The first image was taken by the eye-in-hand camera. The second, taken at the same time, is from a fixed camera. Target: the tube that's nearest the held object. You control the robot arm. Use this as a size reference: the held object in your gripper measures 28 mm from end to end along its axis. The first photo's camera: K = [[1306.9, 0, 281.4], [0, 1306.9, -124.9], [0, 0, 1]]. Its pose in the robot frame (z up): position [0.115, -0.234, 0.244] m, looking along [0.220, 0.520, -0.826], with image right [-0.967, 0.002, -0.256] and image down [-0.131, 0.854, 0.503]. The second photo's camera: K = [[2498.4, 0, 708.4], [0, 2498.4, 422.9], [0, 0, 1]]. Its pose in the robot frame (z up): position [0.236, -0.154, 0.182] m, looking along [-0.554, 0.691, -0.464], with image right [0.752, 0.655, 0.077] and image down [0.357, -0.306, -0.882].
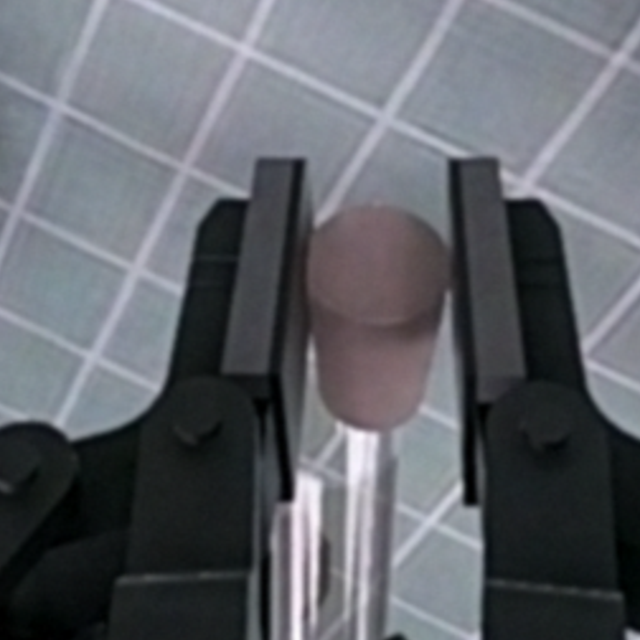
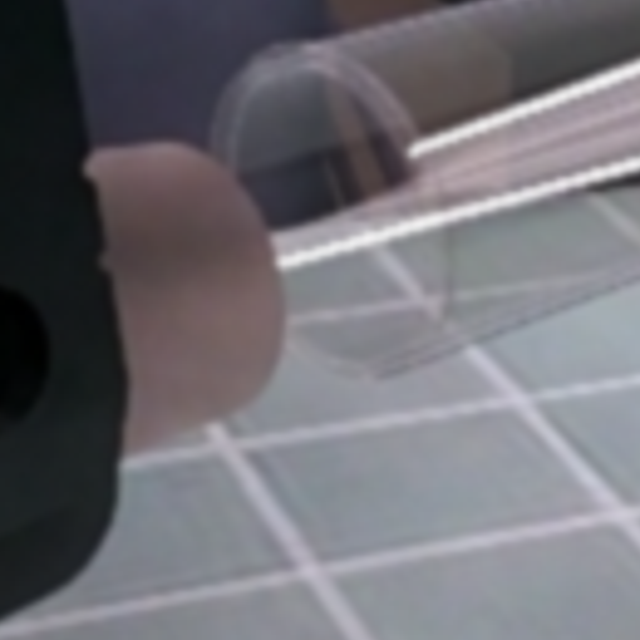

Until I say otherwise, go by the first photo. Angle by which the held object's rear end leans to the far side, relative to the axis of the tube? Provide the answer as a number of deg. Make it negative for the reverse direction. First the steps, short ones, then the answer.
If it were straight, the held object would be seen about 37° from end-on
It's seen about 34° from end-on
Its rear end leans 37 - 34 = 3° to the near side, so its leading end points to the far side
=> -3
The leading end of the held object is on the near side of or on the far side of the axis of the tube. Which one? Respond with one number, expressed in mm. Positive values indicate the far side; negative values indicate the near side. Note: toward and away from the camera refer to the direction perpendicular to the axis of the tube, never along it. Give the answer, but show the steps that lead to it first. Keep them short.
The first photo: leading end at (371,385), tube at (336,422)
The second photo: leading end at (201,278), tube at (319,220)
Let g be the gap along the axis, d the offset away from the first photo's camera, and s the offset to the right in the first photo
s ≈ 4.7 mm
In the first photo it looks 5.1 mm out along the axis: 0.58 g + 0.81 d - 0.02 s = 5.1
In the second photo it looks 1.1 mm across the axis (down is positive): 0.94 d - 0.34 s = 1.1
Solving: g = 4.9 mm, d = 2.9 mm
=> 2.9
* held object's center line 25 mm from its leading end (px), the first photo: (376,272)
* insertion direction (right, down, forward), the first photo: [0.00, 0.85, 0.52]
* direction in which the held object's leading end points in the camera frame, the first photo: [0.01, 0.82, 0.57]
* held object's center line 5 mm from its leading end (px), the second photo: (127,297)
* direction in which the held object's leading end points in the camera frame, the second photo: [0.66, -0.25, 0.71]
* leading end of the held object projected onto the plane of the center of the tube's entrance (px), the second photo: (269,255)
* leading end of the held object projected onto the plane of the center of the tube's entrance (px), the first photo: (370,407)
